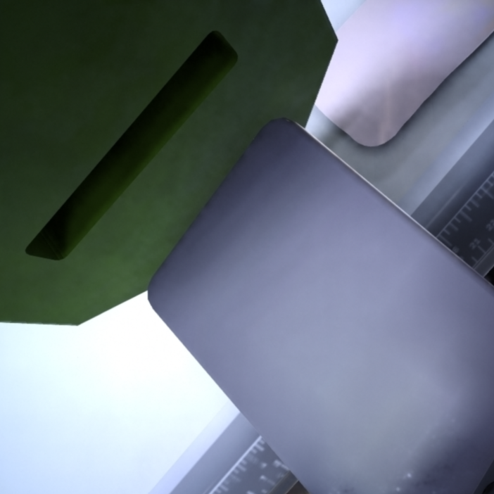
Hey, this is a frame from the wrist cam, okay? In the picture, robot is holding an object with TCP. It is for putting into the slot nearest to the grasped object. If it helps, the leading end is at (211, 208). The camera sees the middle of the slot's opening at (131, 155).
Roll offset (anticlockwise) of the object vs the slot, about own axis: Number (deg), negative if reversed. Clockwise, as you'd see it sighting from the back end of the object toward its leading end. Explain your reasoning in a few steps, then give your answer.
Across its leading end, its midline runs from (153, 286) to (276, 120)
Matched to the slot, that would run from (146, 285) to (281, 125)
So it's rolled about 7° anticlockwise
=> 7
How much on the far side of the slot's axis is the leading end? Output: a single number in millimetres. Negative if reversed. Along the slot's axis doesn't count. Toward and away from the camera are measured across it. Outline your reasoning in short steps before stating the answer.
Leading end at (211, 208), slot at (131, 155)
Gap along the axis ≈ 9.9 mm
Pushed straight in, it lands at (194, 189)
Its miss has a component of 66.5 px further from the camera
Scale that way ≈ 1.93 px/mm
Offset = 66.5 / 1.93 = 34.5 mm
=> 34.5
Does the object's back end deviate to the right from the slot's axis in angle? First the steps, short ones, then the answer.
Leading end at (211, 208)
50 mm back along its center line: (314, 310)
If it were straight, that would be at (307, 316)
The difference has a component of 8.5 px to the right
At about 3.28 px/mm, that's 8.5 / 3.28 = 2.6 mm
Its back end leans asin(2.6 / 50) = 3° that way, so its leading end points to the left
=> Yes
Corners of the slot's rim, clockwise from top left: (215, 26), (240, 57), (62, 261), (21, 253)
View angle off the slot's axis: 51°
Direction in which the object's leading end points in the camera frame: [-0.67, -0.67, 0.34]
